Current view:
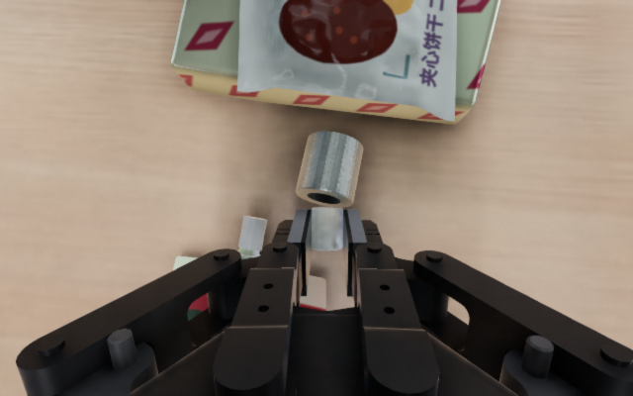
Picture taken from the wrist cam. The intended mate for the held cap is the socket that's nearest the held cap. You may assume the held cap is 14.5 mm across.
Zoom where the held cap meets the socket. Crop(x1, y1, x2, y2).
crop(270, 180, 370, 280)
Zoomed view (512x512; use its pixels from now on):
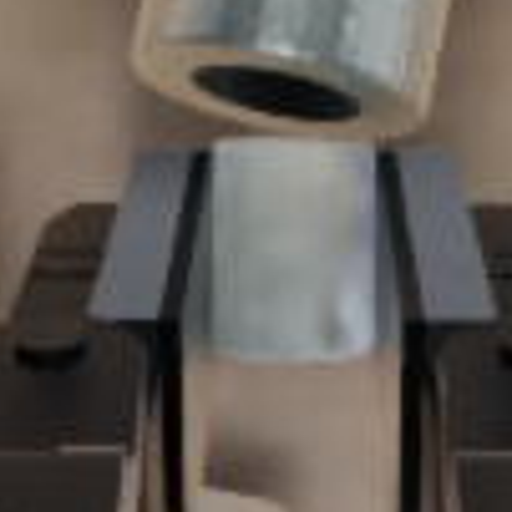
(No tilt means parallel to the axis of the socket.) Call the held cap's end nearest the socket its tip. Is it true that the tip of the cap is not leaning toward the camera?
No
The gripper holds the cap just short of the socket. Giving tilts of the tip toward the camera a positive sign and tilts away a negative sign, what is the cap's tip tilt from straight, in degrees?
+15°
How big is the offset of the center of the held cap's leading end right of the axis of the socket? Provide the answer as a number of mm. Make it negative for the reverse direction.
2.3
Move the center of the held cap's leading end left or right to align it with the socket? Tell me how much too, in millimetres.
Left, 2.3 mm
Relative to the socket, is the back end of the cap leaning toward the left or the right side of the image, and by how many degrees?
Toward the right side, 11 degrees
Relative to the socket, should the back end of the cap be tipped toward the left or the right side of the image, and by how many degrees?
Toward the left side, 11 degrees
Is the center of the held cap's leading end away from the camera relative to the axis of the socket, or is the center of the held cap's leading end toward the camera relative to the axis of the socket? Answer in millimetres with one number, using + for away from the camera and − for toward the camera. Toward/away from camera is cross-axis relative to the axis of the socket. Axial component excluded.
1.6
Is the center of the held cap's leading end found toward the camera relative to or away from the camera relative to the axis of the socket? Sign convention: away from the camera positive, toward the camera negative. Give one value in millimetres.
1.6
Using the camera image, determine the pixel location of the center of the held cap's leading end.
(293,140)
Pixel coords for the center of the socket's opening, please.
(276,94)
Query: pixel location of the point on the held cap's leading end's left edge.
(211,139)
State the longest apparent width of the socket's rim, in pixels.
176 px
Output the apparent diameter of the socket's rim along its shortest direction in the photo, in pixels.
45 px
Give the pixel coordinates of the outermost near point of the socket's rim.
(280,71)
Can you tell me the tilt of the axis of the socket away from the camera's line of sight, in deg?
75°
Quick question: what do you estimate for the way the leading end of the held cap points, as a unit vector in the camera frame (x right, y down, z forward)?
[0.01, -1.00, 0.00]
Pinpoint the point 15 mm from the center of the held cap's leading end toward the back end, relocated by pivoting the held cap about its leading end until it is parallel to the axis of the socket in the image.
(259,305)
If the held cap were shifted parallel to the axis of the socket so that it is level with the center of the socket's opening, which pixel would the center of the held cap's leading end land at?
(300,104)
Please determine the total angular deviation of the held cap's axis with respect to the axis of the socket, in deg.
19°
